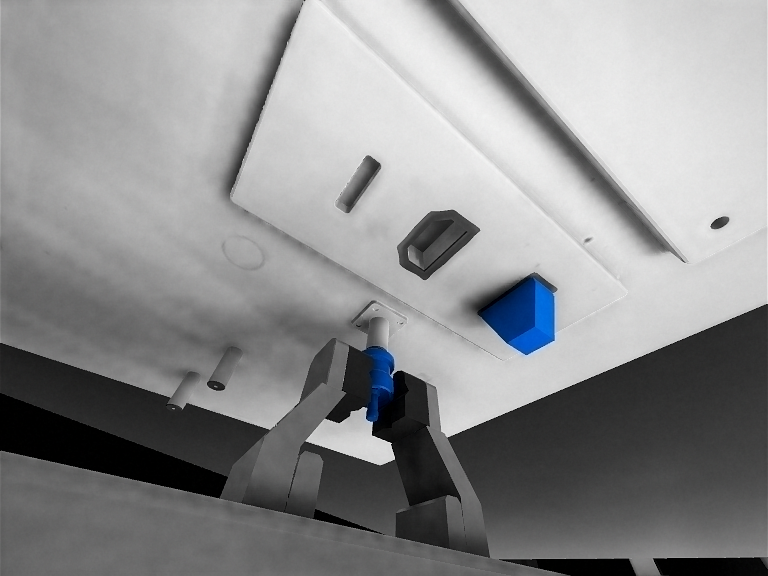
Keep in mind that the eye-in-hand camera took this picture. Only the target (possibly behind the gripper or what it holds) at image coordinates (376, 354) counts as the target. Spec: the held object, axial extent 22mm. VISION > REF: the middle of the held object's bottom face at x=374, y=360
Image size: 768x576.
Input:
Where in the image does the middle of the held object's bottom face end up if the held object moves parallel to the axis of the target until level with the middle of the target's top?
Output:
x=375, y=353

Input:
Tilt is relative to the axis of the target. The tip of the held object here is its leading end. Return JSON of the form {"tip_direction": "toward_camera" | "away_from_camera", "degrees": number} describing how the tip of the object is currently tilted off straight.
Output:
{"tip_direction": "away_from_camera", "degrees": 4}

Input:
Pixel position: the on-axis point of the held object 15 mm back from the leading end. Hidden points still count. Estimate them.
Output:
x=372, y=398

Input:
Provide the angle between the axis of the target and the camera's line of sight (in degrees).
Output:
54

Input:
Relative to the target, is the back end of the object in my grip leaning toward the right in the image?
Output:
Yes

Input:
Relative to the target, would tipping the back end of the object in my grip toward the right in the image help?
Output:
No

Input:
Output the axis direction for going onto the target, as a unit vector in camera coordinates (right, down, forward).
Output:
[0.06, -0.65, 0.75]

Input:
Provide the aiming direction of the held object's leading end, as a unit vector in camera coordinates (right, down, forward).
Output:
[0.01, -0.60, 0.80]

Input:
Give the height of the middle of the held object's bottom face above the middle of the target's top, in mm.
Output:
3.1

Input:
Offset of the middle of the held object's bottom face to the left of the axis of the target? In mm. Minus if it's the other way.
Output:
0.4
